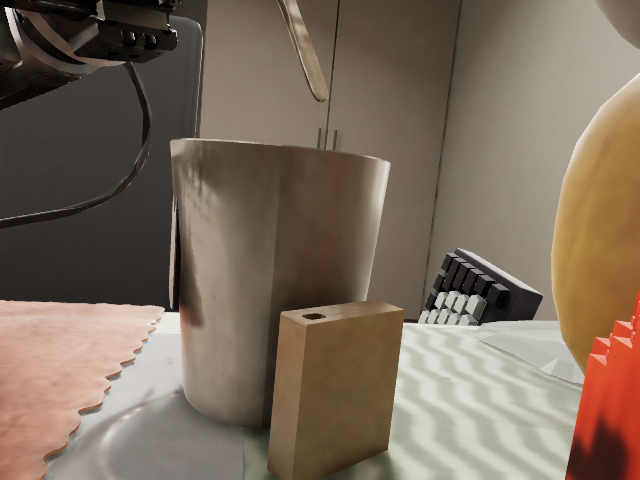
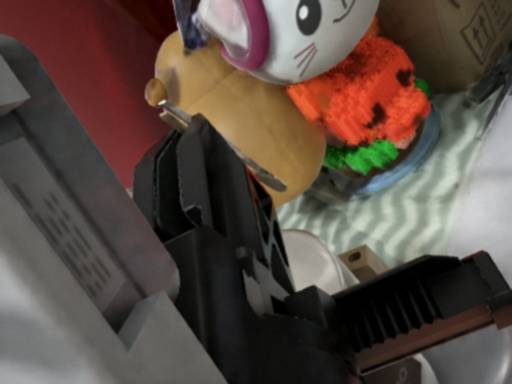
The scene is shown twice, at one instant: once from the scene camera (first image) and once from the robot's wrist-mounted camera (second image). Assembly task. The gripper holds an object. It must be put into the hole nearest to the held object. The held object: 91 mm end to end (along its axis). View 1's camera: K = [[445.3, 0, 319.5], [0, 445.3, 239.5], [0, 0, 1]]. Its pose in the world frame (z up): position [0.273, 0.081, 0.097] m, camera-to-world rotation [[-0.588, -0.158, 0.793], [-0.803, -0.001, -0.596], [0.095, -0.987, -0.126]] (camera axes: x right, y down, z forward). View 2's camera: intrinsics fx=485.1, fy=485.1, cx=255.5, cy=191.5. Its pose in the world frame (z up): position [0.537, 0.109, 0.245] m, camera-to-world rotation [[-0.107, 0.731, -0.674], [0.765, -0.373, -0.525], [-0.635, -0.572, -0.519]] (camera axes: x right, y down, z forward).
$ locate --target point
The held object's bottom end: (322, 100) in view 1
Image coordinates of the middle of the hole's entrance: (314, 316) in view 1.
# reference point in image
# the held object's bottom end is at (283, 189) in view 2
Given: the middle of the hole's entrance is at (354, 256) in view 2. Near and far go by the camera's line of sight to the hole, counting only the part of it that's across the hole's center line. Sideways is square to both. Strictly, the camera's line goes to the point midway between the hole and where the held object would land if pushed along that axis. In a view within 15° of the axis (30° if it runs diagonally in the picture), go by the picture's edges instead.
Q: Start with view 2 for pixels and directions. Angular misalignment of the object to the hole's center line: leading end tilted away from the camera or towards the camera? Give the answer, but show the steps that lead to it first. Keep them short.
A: If it were straight, the object would be seen about 56° from end-on
It's seen about 29° from end-on
Its back end leans 56 - 29 = 27° towards the camera, so its leading end points away from the camera
So: Away

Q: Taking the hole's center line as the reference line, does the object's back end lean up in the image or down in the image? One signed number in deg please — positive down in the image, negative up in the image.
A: 5

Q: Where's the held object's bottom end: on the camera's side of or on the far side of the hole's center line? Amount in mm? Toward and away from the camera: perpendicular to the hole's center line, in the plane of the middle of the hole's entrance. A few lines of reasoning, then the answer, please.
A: View 2: leading end at (283, 189), hole at (354, 256)
View 1: leading end at (322, 100), hole at (314, 316)
Let g be the gap along the axis, d the offset away from view 2's camera, and s the offset downward in view 2
s ≈ -0.2 mm
In view 2 it looks 43.8 mm out along the axis: 0.71 g + 0.7 d = 43.8
In view 1 it looks 62.9 mm out along the axis: 0.96 g - 0.09 d + 0.28 s = 62.9
Solving: g = 65.2 mm, d = -3.6 mm
So: 3.6 mm to the camera's side

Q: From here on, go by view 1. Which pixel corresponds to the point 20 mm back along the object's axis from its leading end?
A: (300, 40)

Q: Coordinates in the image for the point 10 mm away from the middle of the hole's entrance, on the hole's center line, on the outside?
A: (317, 285)

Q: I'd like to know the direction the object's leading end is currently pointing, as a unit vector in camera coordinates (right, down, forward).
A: [0.33, 0.94, -0.11]

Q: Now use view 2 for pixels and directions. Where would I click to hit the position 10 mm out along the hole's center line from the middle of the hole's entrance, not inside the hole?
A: (344, 247)

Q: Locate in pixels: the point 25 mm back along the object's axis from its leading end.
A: (259, 173)

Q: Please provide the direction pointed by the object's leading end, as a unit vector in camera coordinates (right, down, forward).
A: [0.45, 0.27, 0.85]

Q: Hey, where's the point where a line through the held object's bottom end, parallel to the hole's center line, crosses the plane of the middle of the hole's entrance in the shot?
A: (358, 260)

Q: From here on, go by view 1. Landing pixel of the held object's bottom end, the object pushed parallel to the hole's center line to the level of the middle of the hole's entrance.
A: (302, 314)
